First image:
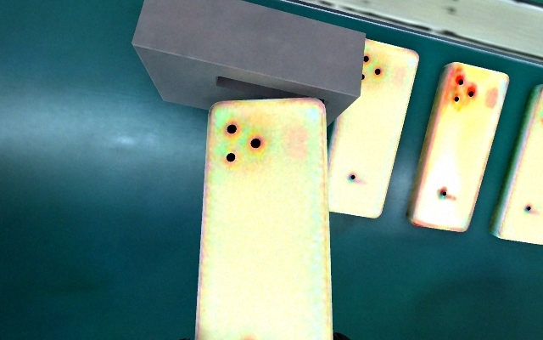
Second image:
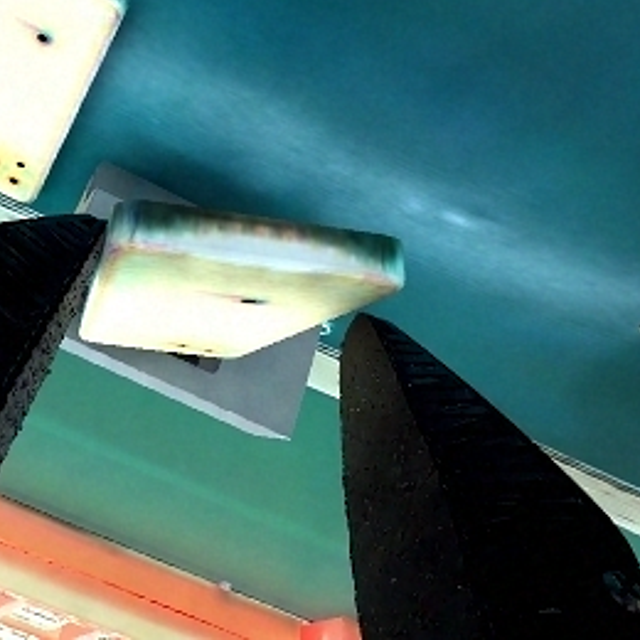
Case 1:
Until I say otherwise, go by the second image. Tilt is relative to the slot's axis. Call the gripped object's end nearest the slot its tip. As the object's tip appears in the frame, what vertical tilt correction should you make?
Tip tilted up

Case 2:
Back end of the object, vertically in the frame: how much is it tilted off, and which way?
4.7°, up

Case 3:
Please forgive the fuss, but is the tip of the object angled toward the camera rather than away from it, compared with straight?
No

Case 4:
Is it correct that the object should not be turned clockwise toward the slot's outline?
No

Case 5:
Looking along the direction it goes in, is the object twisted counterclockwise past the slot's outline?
Yes.

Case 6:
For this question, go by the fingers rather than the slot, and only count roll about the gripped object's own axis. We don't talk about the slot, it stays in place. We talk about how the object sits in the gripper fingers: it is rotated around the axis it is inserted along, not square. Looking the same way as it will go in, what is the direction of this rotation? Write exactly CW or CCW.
CCW

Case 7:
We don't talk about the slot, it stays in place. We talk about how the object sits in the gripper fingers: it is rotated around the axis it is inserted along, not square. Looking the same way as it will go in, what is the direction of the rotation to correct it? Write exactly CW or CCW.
CW

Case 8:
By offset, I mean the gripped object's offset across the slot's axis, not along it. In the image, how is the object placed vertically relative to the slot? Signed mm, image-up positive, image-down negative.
-3 mm
